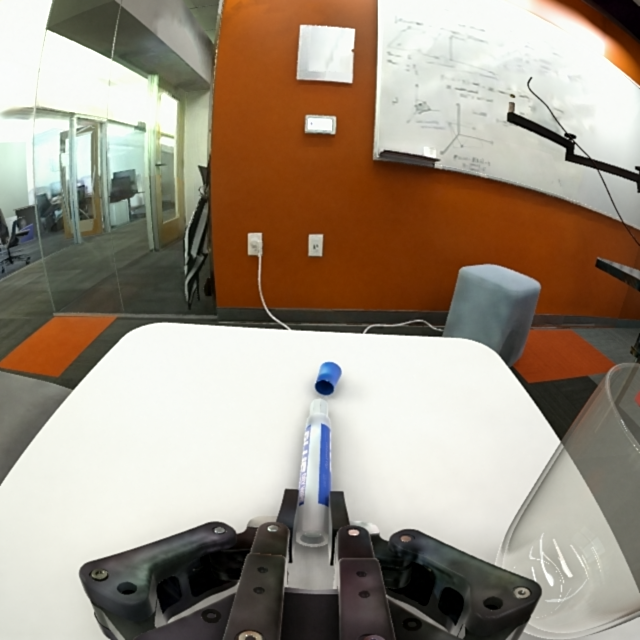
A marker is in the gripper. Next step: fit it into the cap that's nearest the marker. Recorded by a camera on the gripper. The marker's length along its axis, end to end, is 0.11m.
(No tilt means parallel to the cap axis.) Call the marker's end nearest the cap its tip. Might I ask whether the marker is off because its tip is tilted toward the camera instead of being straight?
No
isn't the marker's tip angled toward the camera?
no
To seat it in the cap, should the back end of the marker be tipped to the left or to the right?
left
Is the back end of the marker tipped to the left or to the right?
right
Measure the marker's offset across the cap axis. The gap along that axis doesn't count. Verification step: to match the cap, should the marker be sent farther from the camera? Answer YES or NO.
NO
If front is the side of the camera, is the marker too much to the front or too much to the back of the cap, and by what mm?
Too much to the back, 4 mm.
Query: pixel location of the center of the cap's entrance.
[324, 387]
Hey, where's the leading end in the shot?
[319, 405]
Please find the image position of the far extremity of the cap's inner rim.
[321, 394]
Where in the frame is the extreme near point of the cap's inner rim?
[326, 380]
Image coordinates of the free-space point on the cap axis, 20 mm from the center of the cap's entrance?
[318, 403]
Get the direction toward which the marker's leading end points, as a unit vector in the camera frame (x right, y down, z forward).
[0.03, -0.36, 0.93]
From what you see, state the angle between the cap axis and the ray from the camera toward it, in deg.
39 degrees
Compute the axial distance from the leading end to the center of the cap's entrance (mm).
17 mm
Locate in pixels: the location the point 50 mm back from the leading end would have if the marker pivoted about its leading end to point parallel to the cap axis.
[300, 455]
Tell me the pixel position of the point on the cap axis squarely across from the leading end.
[319, 401]
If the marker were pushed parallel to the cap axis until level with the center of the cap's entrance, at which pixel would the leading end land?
[324, 391]
